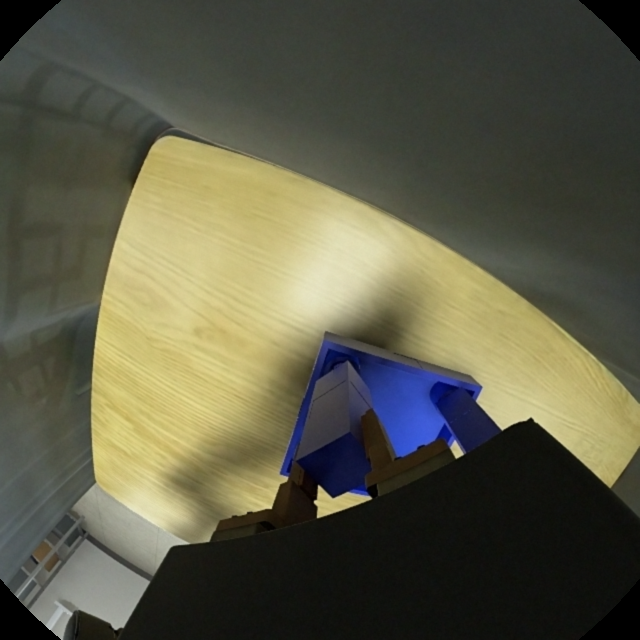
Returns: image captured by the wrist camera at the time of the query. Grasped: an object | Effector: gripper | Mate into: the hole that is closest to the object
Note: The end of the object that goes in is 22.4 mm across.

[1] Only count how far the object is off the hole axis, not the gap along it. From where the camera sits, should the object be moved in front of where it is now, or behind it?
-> behind
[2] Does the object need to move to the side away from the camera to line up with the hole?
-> Yes
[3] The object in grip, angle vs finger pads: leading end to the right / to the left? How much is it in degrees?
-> 0 deg
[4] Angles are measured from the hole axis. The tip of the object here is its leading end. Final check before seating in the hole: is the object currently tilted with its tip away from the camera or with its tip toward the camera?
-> It is tilted with its tip 2° away from the camera.
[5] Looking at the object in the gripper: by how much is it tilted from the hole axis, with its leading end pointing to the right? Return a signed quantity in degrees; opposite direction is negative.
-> 1
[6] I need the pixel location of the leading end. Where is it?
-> x=342, y=374
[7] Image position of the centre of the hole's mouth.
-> x=342, y=373
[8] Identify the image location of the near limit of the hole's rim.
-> x=342, y=360
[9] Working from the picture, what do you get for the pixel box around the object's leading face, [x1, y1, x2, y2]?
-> [330, 362, 355, 385]
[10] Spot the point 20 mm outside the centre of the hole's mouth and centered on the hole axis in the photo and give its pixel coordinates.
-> x=342, y=383
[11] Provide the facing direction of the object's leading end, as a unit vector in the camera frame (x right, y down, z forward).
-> [0.08, -0.17, 0.98]
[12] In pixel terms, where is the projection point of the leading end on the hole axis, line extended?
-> x=342, y=376
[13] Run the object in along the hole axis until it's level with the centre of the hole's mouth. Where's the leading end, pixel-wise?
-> x=342, y=372
